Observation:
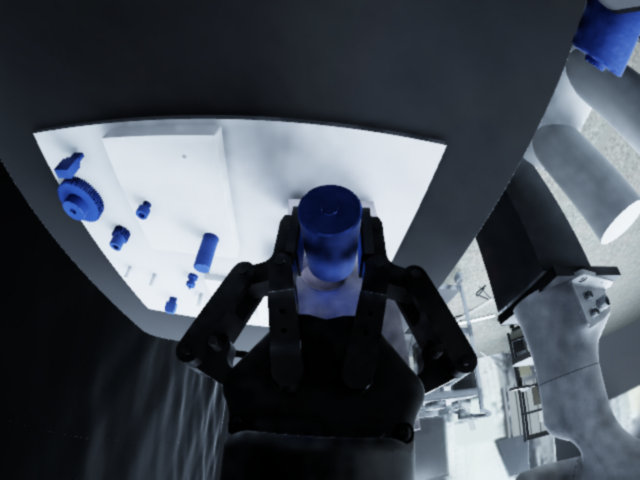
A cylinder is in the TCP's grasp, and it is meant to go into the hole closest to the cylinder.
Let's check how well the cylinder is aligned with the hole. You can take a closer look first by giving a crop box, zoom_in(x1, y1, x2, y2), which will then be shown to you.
zoom_in(200, 150, 380, 330)
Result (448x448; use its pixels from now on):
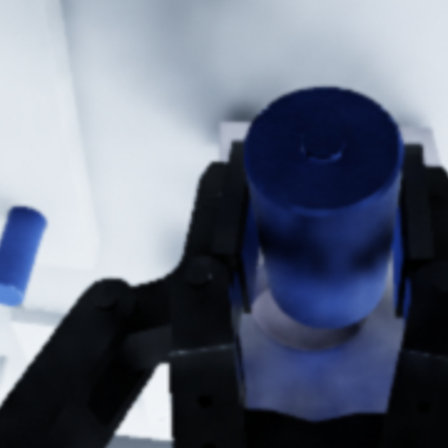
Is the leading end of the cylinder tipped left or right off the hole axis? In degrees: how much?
Right, 6°
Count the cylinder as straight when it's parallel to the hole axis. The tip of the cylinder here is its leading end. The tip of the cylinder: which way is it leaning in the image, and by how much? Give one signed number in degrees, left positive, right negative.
-6°
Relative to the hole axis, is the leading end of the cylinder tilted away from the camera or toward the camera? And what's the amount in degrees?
Away, 10°
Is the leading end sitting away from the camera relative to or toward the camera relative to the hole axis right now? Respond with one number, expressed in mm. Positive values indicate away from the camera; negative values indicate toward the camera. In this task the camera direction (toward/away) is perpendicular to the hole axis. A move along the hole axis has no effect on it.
4.7
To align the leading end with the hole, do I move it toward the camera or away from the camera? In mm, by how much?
Toward, 4.7 mm
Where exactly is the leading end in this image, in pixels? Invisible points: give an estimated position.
[327, 274]
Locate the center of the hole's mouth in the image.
[309, 296]
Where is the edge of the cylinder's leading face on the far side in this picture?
[336, 223]
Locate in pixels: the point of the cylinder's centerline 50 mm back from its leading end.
[324, 172]
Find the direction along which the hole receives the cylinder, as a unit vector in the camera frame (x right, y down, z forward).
[-0.09, 0.62, 0.78]
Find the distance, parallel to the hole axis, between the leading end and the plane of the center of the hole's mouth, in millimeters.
5.5 mm
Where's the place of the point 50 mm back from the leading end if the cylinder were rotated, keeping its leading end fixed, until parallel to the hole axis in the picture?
[355, 146]
